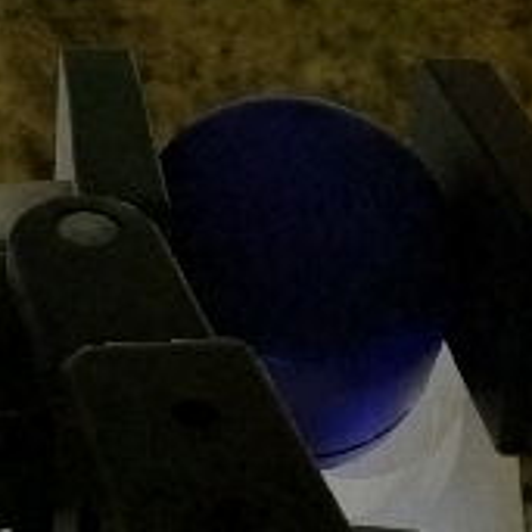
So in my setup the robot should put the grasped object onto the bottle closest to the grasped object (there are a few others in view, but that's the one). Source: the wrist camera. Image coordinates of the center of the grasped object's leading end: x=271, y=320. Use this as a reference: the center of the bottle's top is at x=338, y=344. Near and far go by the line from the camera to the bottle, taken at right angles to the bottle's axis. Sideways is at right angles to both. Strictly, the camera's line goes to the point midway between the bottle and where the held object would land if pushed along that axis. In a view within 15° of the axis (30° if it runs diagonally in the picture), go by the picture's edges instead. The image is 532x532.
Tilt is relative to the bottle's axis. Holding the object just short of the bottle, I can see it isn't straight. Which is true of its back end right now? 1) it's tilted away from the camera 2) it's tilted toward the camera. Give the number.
1
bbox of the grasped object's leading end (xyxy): [117, 184, 428, 474]
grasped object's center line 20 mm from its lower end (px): x=302, y=220
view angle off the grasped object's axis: 27°
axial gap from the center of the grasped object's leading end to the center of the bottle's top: 5.1 mm
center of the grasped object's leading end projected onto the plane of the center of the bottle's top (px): x=265, y=336
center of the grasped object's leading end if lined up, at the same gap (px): x=346, y=328
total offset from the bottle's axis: 7.4 mm
